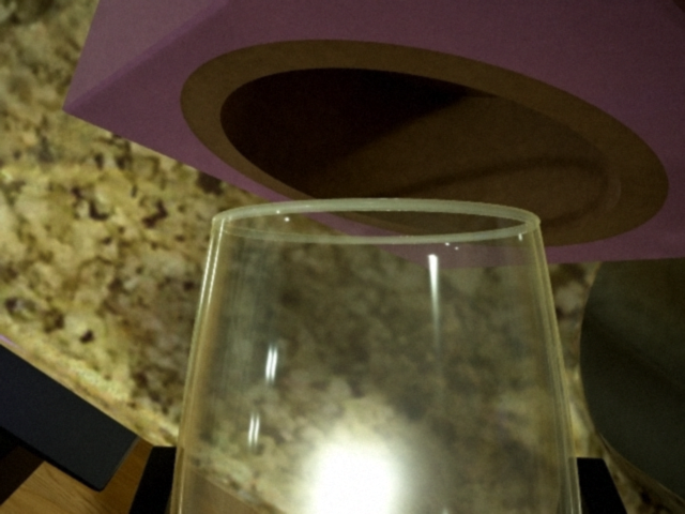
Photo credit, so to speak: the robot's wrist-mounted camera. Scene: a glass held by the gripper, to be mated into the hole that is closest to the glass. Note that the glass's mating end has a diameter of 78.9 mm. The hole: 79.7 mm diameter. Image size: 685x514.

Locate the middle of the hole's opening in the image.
[412, 170]
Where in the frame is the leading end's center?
[374, 221]
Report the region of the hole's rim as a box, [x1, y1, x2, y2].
[220, 68, 620, 236]
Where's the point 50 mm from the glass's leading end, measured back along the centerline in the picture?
[373, 459]
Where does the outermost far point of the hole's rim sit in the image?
[397, 223]
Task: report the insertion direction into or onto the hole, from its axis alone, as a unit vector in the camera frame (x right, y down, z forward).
[0.23, -0.95, 0.22]
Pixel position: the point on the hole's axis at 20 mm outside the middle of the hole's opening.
[391, 264]
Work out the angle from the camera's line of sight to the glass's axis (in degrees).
83.3°
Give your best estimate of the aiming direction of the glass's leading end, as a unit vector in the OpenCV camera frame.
[0.00, -1.00, 0.07]
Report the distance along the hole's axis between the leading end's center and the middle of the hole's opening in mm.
9 mm
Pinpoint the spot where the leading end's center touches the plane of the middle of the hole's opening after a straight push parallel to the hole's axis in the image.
[383, 181]
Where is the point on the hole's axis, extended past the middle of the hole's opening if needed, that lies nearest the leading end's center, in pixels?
[403, 213]
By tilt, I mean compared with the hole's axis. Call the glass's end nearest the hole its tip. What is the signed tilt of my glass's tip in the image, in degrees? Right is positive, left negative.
-12.6°
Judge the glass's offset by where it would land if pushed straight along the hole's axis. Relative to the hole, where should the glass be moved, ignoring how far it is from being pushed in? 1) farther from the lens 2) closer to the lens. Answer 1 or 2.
2
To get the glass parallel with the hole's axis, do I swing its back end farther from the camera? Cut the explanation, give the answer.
No
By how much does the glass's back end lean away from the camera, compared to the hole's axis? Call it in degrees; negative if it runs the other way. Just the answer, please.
+9.5
